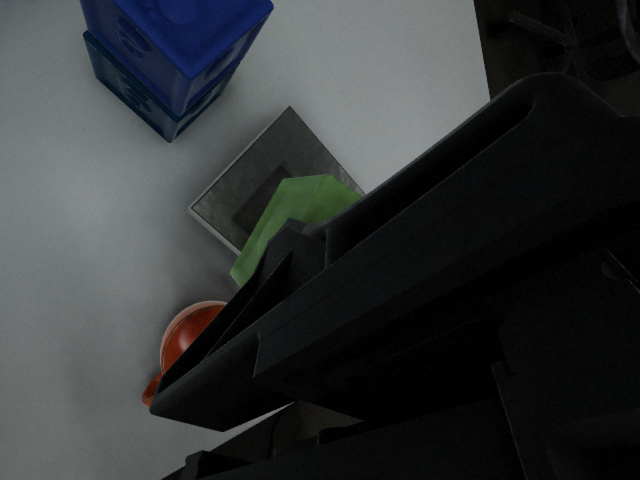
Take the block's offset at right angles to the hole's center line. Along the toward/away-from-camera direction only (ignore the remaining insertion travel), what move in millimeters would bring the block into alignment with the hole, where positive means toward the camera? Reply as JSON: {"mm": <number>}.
{"mm": -17}

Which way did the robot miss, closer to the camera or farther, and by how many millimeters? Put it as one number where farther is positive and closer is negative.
-17 mm

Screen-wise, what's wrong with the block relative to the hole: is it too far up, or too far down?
It's too far down on the screen.

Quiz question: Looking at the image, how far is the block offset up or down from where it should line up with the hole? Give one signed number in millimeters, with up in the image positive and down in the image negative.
-20 mm

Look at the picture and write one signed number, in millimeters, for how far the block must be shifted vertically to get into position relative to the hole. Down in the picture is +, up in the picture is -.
-20 mm

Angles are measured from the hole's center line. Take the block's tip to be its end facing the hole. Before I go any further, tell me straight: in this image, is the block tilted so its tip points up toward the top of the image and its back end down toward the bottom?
Yes

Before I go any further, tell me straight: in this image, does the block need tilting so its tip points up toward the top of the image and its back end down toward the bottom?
No

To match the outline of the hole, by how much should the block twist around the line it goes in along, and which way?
Clockwise, 13°.

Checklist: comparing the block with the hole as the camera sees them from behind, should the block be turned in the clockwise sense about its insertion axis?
Yes

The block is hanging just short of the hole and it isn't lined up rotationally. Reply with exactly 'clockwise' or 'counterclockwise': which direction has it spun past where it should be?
counterclockwise

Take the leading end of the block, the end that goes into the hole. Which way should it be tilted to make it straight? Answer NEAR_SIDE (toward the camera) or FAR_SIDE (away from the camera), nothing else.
NEAR_SIDE
